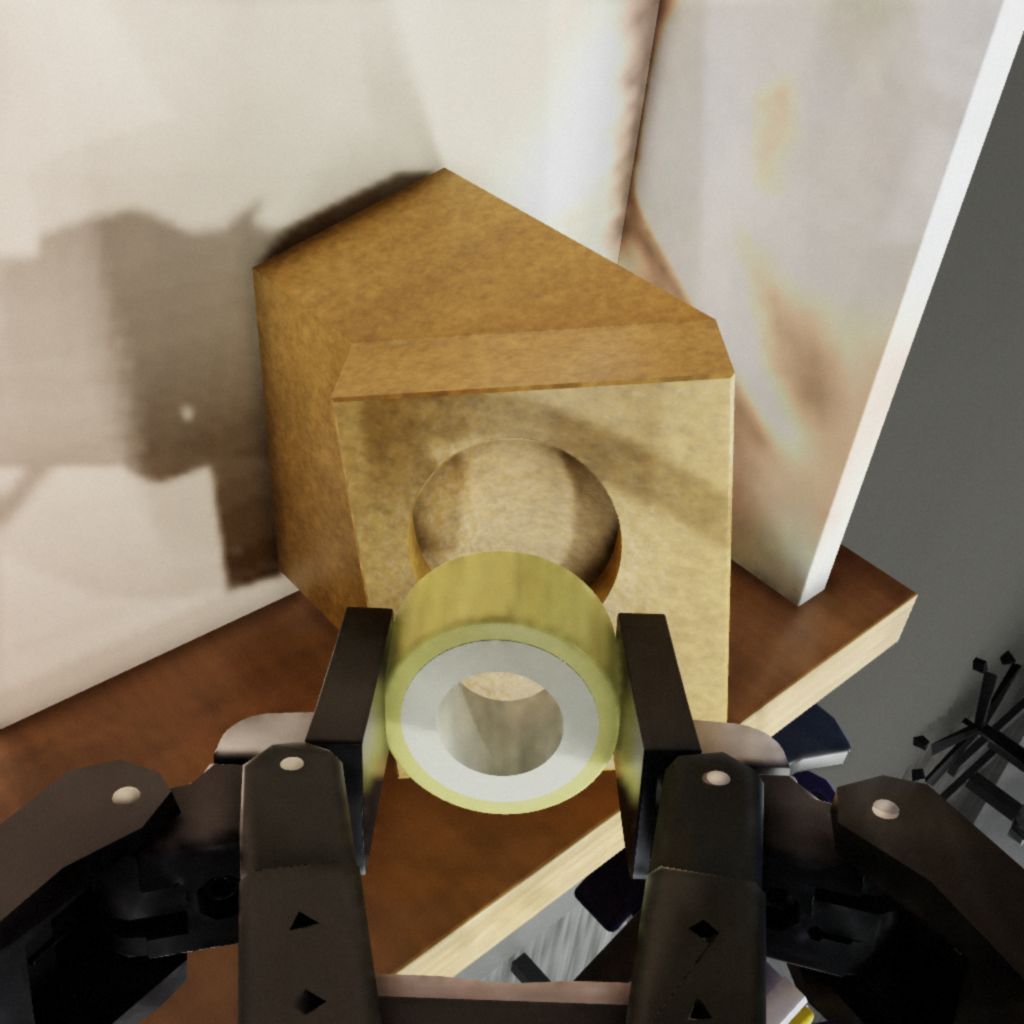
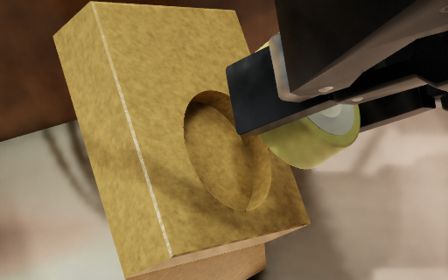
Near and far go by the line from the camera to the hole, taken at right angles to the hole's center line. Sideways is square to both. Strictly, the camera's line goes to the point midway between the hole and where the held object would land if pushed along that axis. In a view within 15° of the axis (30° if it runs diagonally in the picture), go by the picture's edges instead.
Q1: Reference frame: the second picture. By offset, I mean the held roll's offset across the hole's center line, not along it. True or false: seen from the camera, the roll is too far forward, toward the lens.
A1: False
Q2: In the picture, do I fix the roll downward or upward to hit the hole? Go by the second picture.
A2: Fix it downward in the picture.
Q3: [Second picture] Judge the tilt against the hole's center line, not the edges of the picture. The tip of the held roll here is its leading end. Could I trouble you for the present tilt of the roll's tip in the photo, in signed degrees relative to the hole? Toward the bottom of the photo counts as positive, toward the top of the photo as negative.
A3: +4.6°
